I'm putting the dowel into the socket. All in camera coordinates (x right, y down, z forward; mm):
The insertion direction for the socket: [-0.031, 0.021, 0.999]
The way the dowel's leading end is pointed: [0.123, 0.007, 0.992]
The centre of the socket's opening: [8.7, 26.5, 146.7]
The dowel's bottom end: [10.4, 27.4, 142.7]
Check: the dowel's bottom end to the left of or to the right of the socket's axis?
right
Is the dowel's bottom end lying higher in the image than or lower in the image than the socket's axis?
lower
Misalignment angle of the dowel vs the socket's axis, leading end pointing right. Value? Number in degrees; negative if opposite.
9
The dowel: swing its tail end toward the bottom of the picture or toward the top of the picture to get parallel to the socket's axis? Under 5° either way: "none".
none
